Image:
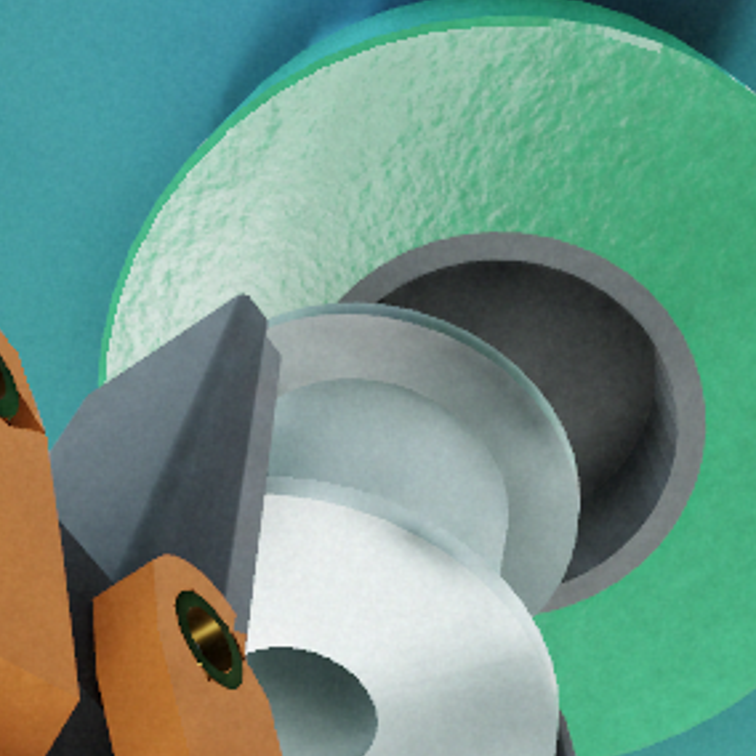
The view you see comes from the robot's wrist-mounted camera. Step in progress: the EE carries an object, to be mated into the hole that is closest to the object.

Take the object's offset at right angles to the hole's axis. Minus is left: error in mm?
-15.8 mm
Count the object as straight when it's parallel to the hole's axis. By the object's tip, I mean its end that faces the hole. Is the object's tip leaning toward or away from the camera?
It's leaning toward the camera.
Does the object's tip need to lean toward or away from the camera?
It needs to lean away from the camera.
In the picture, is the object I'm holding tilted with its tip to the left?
No
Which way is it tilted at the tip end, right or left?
right
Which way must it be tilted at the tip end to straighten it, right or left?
left
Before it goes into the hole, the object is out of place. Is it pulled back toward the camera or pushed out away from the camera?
Pulled back
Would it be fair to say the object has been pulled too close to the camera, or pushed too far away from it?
pulled
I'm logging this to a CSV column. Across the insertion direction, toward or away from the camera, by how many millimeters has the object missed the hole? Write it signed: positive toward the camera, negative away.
5.0
